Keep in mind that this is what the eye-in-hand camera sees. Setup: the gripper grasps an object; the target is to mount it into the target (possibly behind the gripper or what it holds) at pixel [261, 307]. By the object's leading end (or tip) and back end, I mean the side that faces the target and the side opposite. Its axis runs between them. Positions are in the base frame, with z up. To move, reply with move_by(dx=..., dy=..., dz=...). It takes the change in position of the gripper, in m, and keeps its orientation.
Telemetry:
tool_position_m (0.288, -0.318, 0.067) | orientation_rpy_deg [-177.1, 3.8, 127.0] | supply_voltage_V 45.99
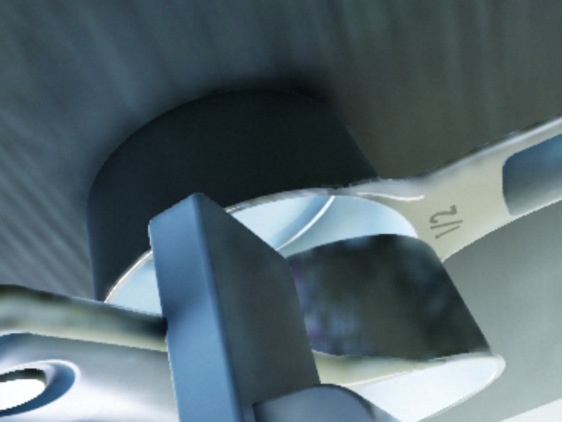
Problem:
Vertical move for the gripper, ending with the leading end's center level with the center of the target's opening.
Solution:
move_by(dx=0.000, dy=0.000, dz=-0.010)
